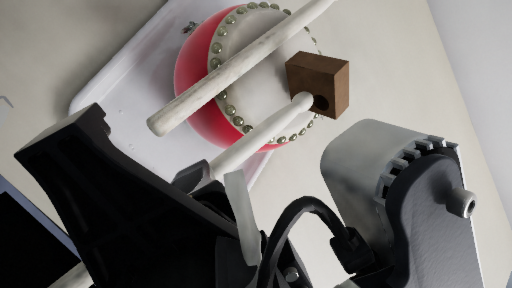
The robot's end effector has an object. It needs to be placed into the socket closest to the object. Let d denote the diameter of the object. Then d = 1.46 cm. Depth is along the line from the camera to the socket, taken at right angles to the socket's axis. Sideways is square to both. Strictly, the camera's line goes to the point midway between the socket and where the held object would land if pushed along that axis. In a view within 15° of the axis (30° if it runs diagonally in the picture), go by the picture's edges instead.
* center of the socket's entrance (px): (320, 102)
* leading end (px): (310, 95)
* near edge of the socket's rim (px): (325, 98)
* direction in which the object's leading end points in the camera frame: [0.74, -0.59, 0.33]
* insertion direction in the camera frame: [0.65, -0.62, 0.44]
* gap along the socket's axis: 2.5 mm
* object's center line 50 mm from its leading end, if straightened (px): (270, 133)
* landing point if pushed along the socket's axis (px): (312, 93)

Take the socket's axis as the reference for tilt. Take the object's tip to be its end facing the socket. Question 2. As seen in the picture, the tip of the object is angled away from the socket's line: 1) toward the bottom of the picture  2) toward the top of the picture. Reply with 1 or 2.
1

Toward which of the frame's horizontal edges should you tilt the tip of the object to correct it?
Toward the top edge

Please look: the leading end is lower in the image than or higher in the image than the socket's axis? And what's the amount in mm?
higher, 9.6 mm

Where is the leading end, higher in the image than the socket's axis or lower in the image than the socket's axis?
higher

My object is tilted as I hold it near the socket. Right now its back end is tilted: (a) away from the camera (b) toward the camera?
a

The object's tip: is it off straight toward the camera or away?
Toward, by 6°.
